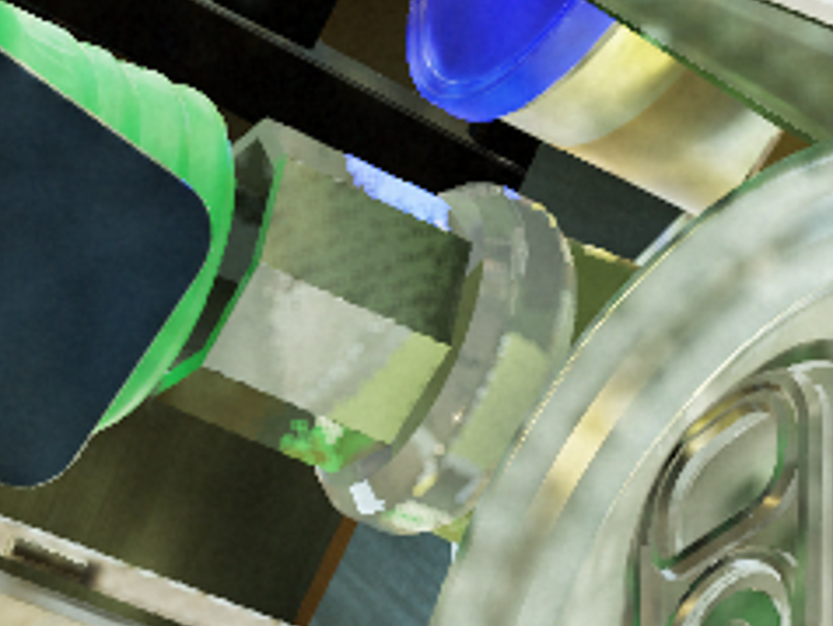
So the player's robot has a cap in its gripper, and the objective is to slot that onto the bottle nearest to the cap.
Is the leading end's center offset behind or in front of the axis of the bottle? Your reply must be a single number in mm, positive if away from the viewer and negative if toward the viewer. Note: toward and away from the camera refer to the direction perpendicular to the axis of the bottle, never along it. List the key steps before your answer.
Leading end at (141, 275), bottle at (208, 257)
Gap along the axis ≈ 3.2 mm
Pushed straight on, it lands at (182, 293)
Its miss has a component of 10.3 px away from the viewer
Scale that way ≈ 4.31 px/mm
Offset = 10.3 / 4.31 = 2.4 mm
So: 2.4
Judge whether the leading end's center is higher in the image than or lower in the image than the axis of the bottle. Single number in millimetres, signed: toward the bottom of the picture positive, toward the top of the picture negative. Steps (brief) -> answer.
Leading end at (141, 275), bottle at (208, 257)
Gap along the axis ≈ 3.2 mm
Pushed straight on, it lands at (182, 293)
Its miss has a component of 43.4 px toward the bottom of the picture
Scale that way ≈ 14.56 px/mm
Offset = 43.4 / 14.56 = 3.0 mm
So: 3.0
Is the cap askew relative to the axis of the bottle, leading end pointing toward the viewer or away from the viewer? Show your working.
If it were straight, the cap would be seen about 74° from end-on
It's seen about 67° from end-on
Its tail end leans 74 - 67 = 7° toward the viewer, so its leading end points away from the viewer
So: Away
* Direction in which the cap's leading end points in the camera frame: [0.84, 0.34, 0.42]
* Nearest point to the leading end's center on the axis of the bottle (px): (168, 239)
